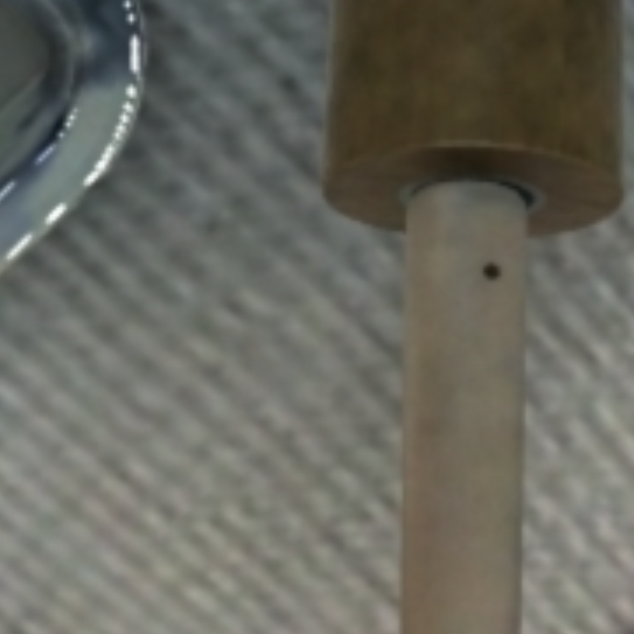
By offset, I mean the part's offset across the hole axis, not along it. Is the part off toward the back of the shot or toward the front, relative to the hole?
Toward the front
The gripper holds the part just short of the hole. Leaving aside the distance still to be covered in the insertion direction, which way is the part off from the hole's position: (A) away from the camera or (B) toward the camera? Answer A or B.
B
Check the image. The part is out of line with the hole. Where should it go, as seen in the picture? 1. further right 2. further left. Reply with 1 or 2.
1
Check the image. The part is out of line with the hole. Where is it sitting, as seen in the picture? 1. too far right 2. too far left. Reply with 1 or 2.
2
